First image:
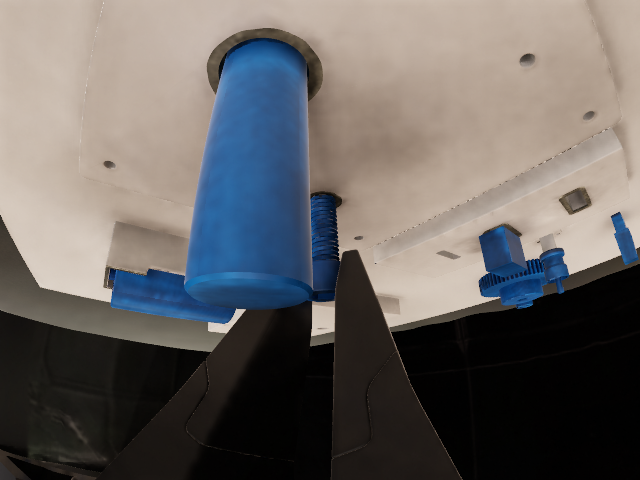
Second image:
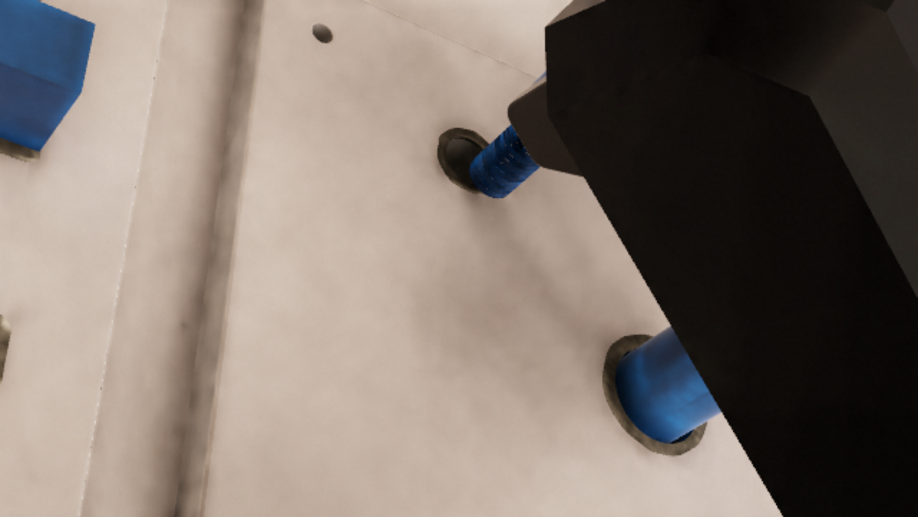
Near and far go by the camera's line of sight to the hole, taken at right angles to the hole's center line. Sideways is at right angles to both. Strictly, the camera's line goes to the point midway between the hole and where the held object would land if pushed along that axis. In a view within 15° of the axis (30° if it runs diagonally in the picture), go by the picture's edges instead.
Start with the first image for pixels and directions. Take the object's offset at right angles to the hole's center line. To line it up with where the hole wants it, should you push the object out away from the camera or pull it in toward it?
Push out
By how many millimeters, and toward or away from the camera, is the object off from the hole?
5 mm toward the camera.
